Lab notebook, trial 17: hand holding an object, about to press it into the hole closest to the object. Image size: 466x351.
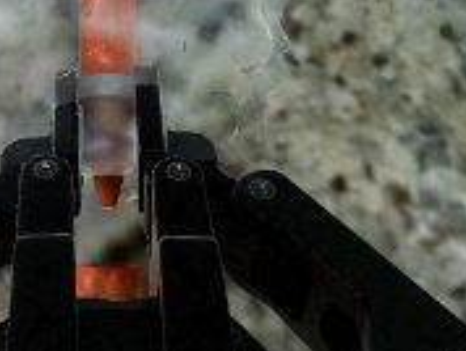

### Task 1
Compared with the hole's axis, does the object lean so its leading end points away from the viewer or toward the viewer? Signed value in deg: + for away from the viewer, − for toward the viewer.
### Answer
-4.6
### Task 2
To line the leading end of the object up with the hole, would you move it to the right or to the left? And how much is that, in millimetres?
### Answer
0.2 mm right
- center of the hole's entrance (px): (108, 265)
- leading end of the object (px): (108, 208)
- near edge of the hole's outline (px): (108, 267)
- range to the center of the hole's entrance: 18.9 cm
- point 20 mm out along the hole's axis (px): (108, 191)
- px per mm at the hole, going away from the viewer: 0.3
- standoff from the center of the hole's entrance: 15.2 mm
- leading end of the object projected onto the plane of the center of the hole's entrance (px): (107, 267)
